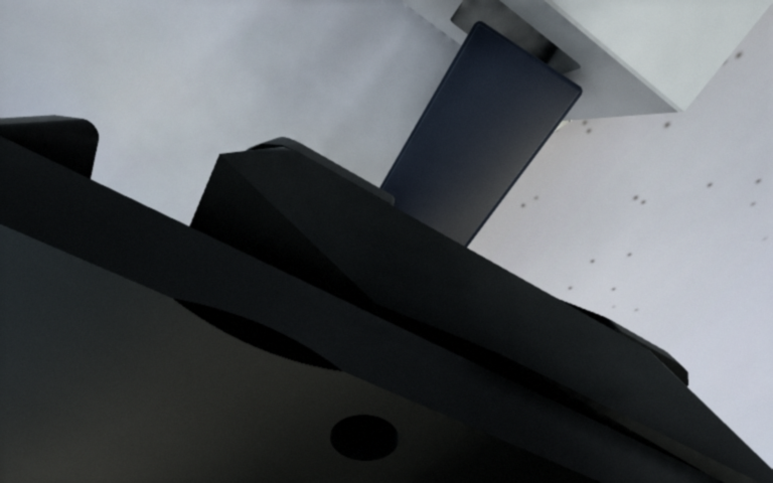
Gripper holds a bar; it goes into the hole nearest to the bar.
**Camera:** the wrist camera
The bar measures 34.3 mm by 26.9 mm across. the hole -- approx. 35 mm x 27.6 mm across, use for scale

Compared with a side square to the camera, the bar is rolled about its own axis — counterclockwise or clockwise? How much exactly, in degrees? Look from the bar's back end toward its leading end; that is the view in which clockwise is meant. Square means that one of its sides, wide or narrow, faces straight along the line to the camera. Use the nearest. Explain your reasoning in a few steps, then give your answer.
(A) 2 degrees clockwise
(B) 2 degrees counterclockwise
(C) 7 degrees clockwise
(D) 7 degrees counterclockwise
Across its leading end, its midline runs from [471, 30] to [567, 93]
Square to the camera, that would run from [471, 32] to [569, 92]
So it's rolled about 7° clockwise
Final answer: C
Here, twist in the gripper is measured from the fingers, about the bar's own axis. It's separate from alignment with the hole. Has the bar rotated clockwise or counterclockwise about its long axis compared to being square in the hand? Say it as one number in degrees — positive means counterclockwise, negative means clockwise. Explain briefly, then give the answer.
Across its leading end, its midline runs from [471, 30] to [567, 93]
Square in the fingers, that would run from [473, 28] to [563, 93]
So it's rolled about 8° counterclockwise
Final answer: 8
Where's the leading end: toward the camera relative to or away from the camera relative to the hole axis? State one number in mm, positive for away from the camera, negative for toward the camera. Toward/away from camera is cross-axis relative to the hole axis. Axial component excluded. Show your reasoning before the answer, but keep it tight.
Leading end at [520, 62], hole at [509, 41]
Gap along the axis ≈ 2.4 mm
Pushed straight in, it lands at [525, 54]
Its miss has a component of 2.8 px away from the camera
Scale that way ≈ 1.56 px/mm
Offset = 2.8 / 1.56 = 1.8 mm
Final answer: 1.8
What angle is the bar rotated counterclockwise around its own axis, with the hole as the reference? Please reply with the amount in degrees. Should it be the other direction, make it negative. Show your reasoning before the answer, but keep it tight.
Across its leading end, its midline runs from [471, 30] to [567, 93]
Matched to the hole, that would run from [473, 28] to [564, 93]
So it's rolled about 8° counterclockwise
Final answer: 8
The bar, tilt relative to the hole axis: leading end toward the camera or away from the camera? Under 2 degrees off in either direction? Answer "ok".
toward
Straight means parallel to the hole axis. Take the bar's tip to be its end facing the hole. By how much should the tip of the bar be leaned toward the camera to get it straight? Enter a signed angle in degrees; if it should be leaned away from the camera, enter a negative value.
-7°
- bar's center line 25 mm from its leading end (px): [470, 138]
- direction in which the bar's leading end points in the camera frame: [0.50, -0.79, -0.36]
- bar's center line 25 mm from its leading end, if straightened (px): [471, 137]
